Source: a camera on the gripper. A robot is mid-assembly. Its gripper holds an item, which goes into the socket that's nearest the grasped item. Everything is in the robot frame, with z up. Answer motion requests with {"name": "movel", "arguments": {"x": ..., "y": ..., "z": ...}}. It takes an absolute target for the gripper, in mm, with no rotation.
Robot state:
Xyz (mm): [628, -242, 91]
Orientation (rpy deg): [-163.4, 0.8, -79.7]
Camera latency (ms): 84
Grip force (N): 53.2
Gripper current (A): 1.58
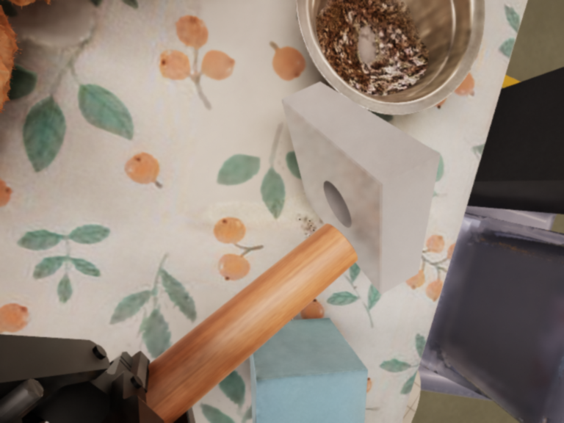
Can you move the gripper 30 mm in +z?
{"name": "movel", "arguments": {"x": 628, "y": -242, "z": 121}}
